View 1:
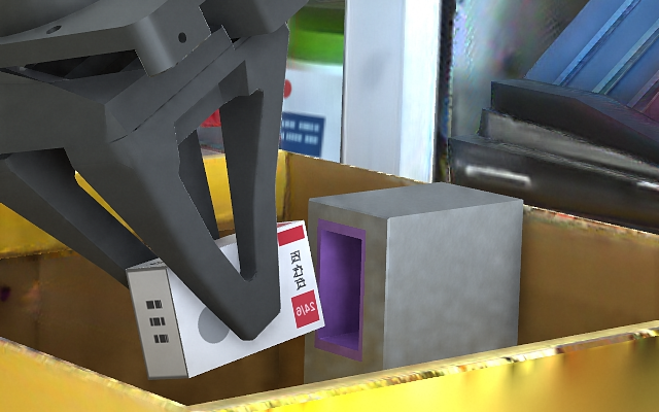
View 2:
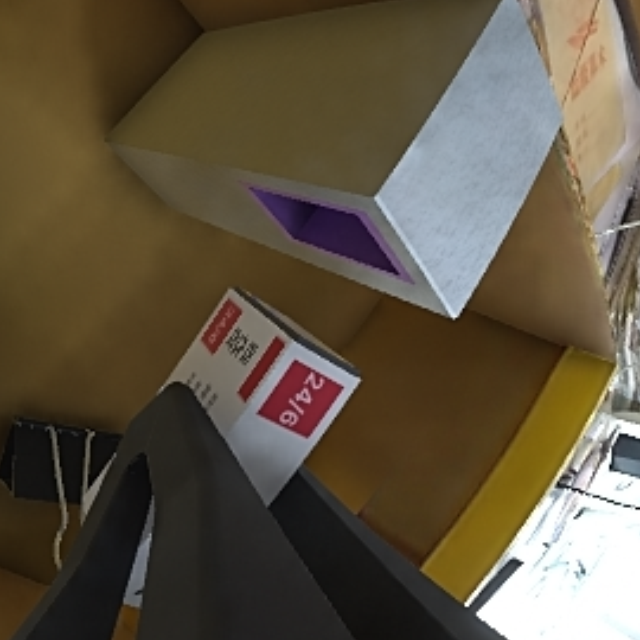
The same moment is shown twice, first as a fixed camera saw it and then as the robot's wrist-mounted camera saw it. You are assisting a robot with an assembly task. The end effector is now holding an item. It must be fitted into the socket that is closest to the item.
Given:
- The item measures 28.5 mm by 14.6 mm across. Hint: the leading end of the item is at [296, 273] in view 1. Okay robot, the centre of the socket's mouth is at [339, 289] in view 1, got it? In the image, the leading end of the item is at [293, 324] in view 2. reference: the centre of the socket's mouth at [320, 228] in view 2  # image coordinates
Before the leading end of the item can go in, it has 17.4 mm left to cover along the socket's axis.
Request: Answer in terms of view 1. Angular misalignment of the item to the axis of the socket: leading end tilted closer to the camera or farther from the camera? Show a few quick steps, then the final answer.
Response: Leading end at [296, 273]
50 mm back along its center line: [167, 319]
If it were straight, that would be at [143, 297]
The difference has a component of 17.1 px closer to the camera
At about 2.33 px/mm, that's 17.1 / 2.33 = 7.3 mm
Its tail end leans asin(7.3 / 50) = 8° that way, so its leading end points farther from the camera
Answer: Farther
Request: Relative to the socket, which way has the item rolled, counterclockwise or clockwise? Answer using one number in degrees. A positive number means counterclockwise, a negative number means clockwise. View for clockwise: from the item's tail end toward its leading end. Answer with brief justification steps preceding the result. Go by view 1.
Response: Across its leading end, its midline runs from [286, 221] to [307, 326]
Matched to the socket, that would run from [294, 221] to [298, 325]
So it's rolled about 12° counterclockwise
Answer: 12
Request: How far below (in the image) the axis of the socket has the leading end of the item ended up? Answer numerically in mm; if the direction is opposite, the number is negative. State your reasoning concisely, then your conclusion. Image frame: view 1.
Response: Leading end at [296, 273], socket at [339, 289]
Gap along the axis ≈ 17.4 mm
Pushed straight in, it lands at [346, 266]
Its miss has a component of 22.1 px up in the image
Scale that way ≈ 3.71 px/mm
Offset = 22.1 / 3.71 = 6.0 mm
Answer: -6.0
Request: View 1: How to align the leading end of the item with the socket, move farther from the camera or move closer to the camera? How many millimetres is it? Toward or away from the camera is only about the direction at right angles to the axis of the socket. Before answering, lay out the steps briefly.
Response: View 1: leading end at [296, 273], socket at [339, 289]
View 2: leading end at [293, 324], socket at [320, 228]
Let g be the gap along the axis, d the offset away from view 1's camera, and s the offset downward in view 1
s ≈ -6.0 mm
In view 1 it looks 10.6 mm out along the axis: 0.77 g + 0.64 d = 10.6
In view 2 it looks 6.2 mm across the axis (right is positive): -0.92 d - 0.4 s = 6.2
Solving: g = 17.2 mm, d = -4.1 mm
Answer: Farther, 4.1 mm
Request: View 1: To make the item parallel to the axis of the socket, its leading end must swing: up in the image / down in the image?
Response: Down
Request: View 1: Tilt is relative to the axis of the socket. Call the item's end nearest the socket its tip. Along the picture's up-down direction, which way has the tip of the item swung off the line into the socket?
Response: Upward
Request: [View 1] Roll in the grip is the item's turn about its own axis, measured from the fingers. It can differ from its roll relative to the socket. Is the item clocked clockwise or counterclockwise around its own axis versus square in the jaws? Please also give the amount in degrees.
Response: Counterclockwise, 1°
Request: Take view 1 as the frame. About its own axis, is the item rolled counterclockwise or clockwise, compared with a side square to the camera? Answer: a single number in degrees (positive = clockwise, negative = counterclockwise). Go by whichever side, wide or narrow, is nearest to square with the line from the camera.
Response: 11
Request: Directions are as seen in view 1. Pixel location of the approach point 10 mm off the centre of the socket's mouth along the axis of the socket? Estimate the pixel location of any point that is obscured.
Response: [311, 294]
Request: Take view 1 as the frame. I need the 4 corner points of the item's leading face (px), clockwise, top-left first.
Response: [265, 223], [306, 219], [327, 325], [286, 327]
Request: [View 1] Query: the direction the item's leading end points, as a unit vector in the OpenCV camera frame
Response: [0.63, -0.21, 0.75]
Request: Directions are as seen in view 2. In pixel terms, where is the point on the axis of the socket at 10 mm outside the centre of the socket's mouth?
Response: [287, 271]
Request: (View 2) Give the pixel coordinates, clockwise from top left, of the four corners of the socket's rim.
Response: [248, 186], [357, 214], [401, 276], [293, 238]
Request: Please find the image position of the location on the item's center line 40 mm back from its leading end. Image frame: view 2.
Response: [163, 505]
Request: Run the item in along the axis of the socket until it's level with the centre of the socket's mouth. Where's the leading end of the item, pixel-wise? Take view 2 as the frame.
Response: [352, 245]
